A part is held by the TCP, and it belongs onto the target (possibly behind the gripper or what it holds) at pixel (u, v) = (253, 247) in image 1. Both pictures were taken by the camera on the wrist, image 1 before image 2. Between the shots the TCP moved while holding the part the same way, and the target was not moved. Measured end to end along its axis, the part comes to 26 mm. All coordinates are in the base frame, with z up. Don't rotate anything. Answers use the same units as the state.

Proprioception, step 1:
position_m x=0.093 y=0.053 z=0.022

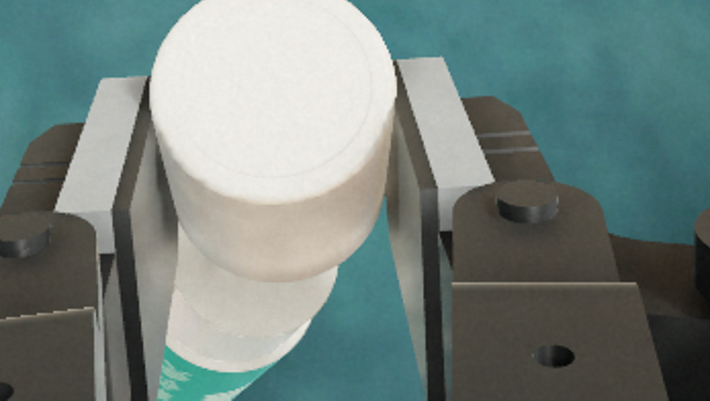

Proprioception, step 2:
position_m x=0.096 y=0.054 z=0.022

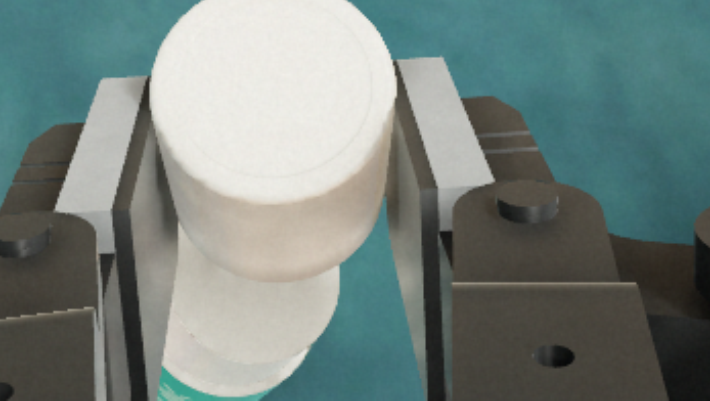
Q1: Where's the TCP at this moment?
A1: x=0.096 y=0.054 z=0.022

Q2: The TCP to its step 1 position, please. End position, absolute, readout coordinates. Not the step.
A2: x=0.093 y=0.053 z=0.022

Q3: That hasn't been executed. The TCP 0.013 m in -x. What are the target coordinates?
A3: x=0.083 y=0.054 z=0.022
